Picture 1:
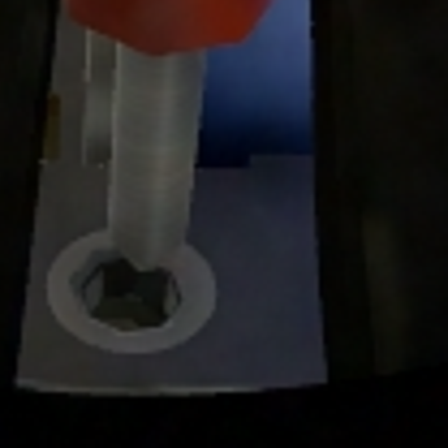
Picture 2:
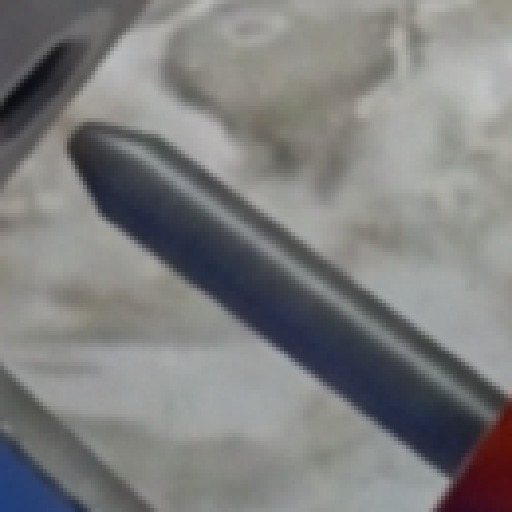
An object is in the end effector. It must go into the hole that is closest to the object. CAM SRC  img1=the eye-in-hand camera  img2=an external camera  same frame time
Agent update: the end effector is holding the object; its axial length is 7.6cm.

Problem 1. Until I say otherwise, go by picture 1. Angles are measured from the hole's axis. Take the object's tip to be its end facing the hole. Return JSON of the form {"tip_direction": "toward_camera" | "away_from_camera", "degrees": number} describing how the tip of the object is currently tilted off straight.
{"tip_direction": "away_from_camera", "degrees": 6}

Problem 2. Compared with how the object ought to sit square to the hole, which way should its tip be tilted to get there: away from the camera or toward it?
Toward it

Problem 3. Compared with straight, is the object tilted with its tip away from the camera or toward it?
It's tilted with its tip away from the camera.

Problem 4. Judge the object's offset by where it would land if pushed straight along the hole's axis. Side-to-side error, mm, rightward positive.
1.0 mm

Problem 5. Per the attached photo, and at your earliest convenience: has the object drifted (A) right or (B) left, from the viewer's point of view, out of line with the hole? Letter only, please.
A

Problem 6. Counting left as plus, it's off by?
-1.0 mm
